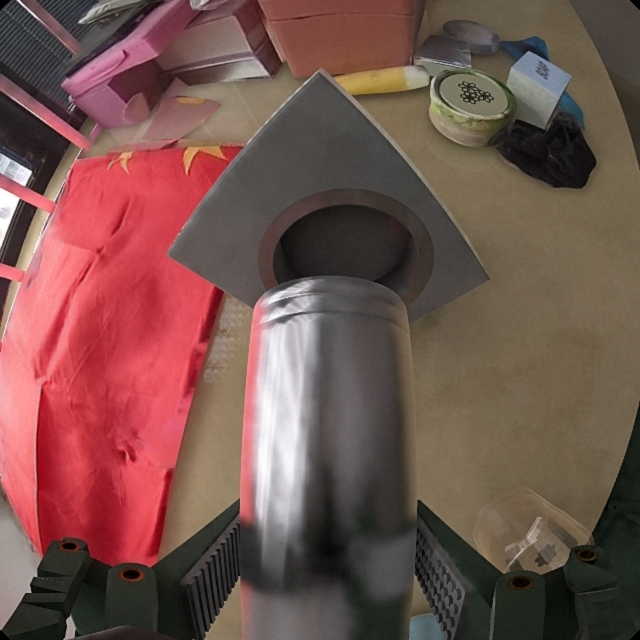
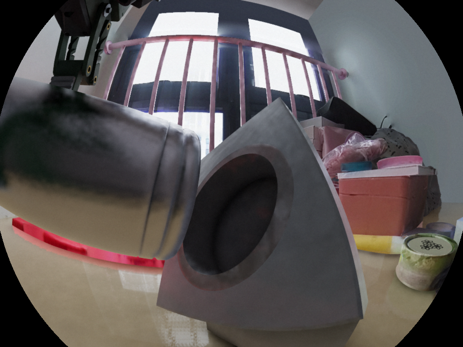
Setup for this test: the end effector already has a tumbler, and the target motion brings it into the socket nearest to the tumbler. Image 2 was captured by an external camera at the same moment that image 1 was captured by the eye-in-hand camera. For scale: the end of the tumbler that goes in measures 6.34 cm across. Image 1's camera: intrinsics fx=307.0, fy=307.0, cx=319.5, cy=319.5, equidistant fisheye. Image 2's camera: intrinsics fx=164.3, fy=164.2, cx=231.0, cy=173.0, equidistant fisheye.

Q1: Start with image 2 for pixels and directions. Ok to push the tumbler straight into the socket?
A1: Not yet. Tilt the tumbler's back end 17 degrees up in the image, pivoting on its leading end. Shift the tumbler 5.1 mm up in the image and 8.0 mm toward the camera. Then guide it straight in.

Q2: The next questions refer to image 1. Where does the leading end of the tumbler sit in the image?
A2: (330, 312)

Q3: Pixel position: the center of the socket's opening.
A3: (346, 269)

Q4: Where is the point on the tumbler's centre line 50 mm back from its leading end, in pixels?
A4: (329, 435)

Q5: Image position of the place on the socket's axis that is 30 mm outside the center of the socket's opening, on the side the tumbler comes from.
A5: (349, 320)

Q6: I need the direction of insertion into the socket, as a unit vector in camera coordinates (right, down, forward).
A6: [0.02, -0.76, 0.65]

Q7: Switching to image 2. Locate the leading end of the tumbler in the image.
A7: (176, 194)

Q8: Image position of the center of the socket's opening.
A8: (219, 208)

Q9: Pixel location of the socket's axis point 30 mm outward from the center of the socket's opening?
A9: (168, 176)

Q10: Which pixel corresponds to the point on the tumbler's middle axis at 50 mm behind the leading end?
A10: (79, 167)

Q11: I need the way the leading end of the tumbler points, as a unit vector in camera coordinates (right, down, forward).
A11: [0.82, 0.27, 0.50]

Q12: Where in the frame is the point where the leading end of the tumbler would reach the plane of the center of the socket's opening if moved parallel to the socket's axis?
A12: (208, 212)

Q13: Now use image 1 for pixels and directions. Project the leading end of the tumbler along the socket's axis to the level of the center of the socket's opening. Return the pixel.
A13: (330, 279)

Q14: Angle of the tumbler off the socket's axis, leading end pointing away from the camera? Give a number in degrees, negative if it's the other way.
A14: -17
